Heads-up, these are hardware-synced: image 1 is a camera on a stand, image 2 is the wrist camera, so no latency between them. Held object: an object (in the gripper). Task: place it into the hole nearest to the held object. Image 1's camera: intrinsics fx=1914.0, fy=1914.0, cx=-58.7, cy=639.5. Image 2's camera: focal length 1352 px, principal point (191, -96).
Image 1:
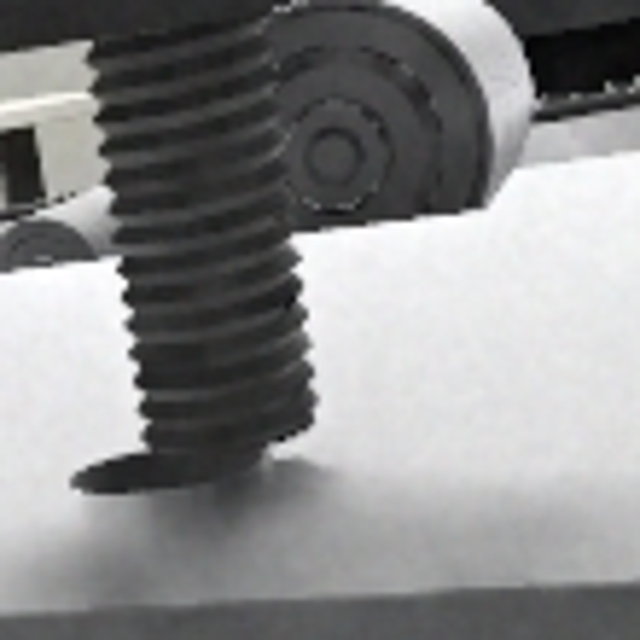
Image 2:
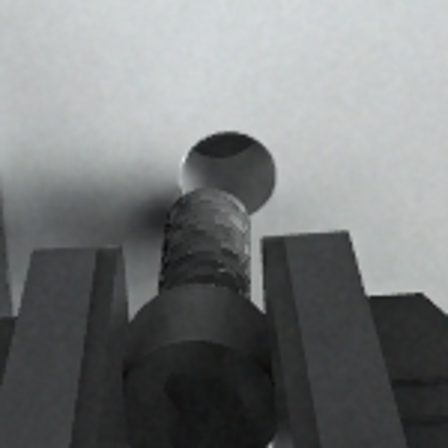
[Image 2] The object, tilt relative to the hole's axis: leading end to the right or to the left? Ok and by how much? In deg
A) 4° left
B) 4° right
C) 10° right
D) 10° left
B

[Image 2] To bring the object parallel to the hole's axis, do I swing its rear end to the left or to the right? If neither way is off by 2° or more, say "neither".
Right

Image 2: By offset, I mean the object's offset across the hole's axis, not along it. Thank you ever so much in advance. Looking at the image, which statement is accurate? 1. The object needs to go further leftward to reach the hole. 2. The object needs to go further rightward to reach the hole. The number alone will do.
2

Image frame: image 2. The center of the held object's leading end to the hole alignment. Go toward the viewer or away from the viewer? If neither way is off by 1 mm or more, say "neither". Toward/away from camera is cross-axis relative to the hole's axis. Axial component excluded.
Toward

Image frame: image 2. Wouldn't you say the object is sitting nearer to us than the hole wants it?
No

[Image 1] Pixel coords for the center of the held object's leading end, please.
(230, 430)

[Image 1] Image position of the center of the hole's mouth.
(165, 465)

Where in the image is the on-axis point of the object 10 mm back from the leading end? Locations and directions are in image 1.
(199, 204)

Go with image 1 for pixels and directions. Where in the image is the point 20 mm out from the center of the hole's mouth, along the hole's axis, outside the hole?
(101, 17)

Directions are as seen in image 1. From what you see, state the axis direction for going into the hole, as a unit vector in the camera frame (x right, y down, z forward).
[0.17, 0.94, 0.29]

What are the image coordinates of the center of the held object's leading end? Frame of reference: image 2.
(207, 224)

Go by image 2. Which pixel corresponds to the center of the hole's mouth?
(227, 177)

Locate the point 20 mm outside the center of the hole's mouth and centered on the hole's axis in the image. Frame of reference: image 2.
(242, 288)

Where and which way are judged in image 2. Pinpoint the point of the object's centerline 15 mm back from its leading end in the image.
(202, 315)

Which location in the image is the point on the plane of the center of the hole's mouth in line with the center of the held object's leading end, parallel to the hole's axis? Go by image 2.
(206, 215)

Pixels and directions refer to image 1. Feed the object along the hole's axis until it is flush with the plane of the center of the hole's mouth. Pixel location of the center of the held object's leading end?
(235, 471)

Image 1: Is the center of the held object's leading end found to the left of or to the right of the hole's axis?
Right

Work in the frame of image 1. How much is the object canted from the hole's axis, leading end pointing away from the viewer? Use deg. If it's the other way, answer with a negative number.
4

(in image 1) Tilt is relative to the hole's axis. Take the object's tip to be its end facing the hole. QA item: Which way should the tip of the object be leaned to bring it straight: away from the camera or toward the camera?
The tip should be leaned 4° toward the camera.
